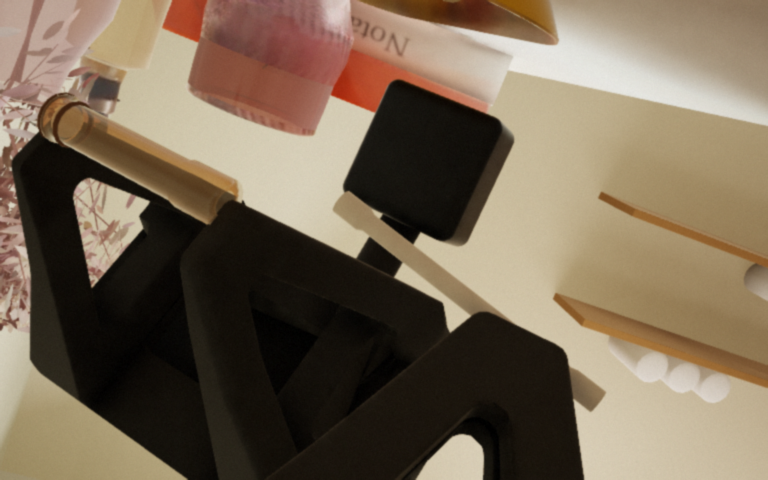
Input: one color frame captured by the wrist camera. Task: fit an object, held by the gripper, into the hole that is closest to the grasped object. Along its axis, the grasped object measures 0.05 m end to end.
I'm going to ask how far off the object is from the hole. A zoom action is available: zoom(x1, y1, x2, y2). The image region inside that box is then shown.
zoom(170, 0, 570, 400)
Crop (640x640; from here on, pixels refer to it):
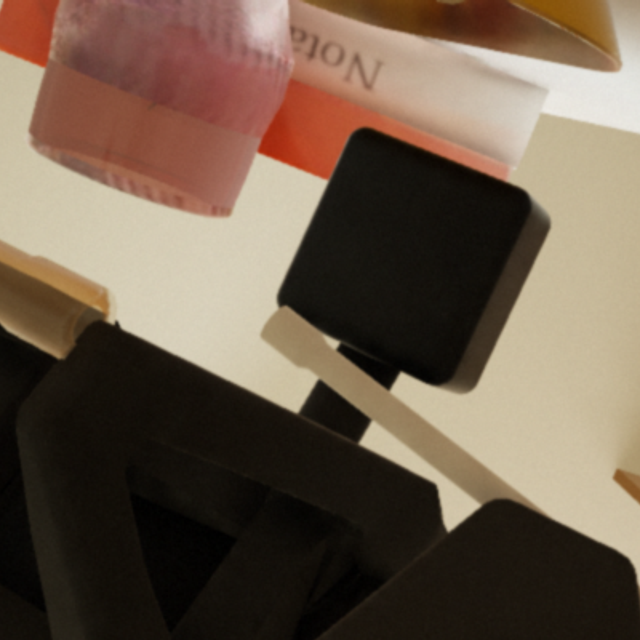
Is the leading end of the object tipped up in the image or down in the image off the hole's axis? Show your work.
Leading end at [272, 321]
20 mm back along its center line: [428, 443]
If it were straight, that would be at [446, 393]
The difference has a component of 52.3 px down in the image
At about 10.5 px/mm, that's 52.3 / 10.5 = 5.0 mm
Its back end leans asin(5.0 / 20) = 14° that way, so its leading end points up in the image
=> up
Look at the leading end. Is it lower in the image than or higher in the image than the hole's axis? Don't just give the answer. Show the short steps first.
Leading end at [272, 321], hole at [87, 325]
Gap along the axis ≈ 21.4 mm
Pushed straight in, it lands at [108, 253]
Its miss has a component of 74.9 px up in the image
Scale that way ≈ 9.31 px/mm
Offset = 74.9 / 9.31 = 8.0 mm
=> higher
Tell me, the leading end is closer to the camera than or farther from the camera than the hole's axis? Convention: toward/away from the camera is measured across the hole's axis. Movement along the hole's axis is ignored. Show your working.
Leading end at [272, 321], hole at [87, 325]
Gap along the axis ≈ 21.4 mm
Pushed straight in, it lands at [108, 253]
Its miss has a component of 9.0 px closer to the camera
Scale that way ≈ 5.52 px/mm
Offset = 9.0 / 5.52 = 1.6 mm
=> closer
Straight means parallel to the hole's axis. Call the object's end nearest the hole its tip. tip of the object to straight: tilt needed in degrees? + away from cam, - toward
+11°
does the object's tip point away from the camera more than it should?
no
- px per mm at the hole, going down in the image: 9.3
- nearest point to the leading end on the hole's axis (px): [247, 397]
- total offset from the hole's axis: 8.2 mm
